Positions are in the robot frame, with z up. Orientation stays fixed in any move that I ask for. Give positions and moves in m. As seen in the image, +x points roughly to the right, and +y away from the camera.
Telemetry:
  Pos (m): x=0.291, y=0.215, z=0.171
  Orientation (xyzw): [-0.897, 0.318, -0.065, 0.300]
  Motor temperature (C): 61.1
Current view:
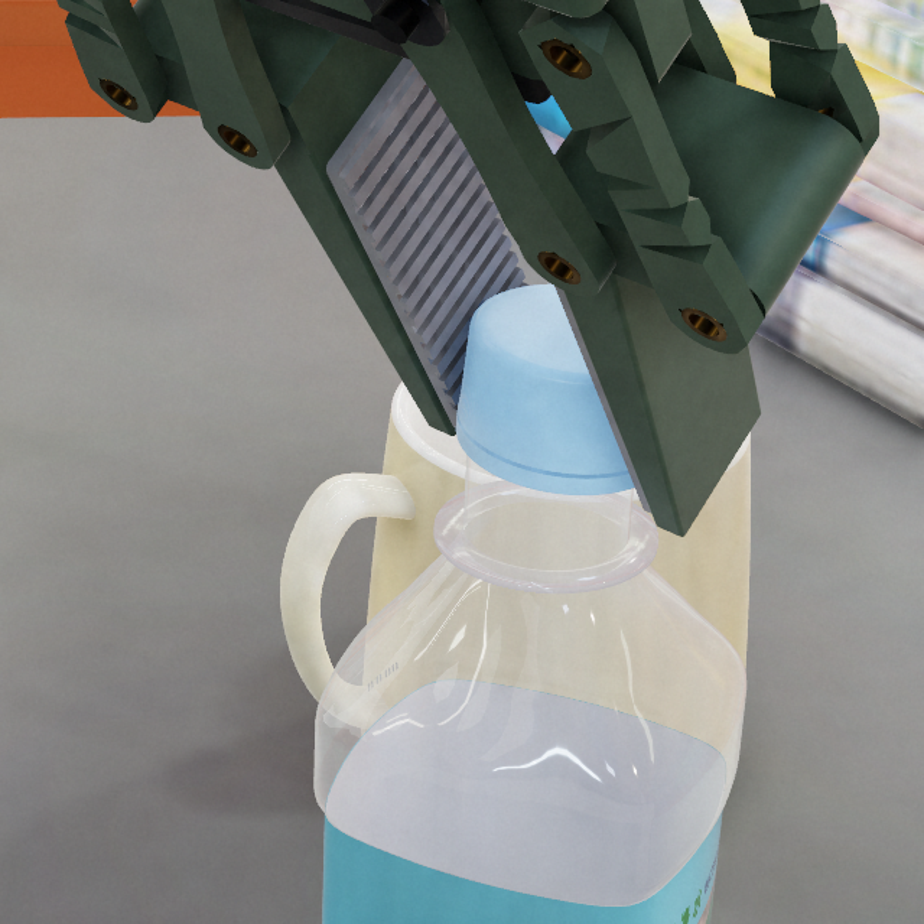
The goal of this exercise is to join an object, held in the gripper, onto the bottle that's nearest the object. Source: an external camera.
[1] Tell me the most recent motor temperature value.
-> 61.1 C

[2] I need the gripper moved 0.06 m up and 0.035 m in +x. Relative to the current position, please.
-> x=0.035, y=0.000, z=0.060

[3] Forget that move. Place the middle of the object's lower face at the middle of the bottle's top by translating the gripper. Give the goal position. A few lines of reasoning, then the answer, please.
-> Now at x=0.291, y=0.215, z=0.171
Move by x=-0.002, y=-0.001, z=-0.014
x: 0.291 - 0.002 = 0.289
y: 0.215 - 0.001 = 0.214
z: 0.171 - 0.014 = 0.157
=> x=0.289, y=0.214, z=0.157
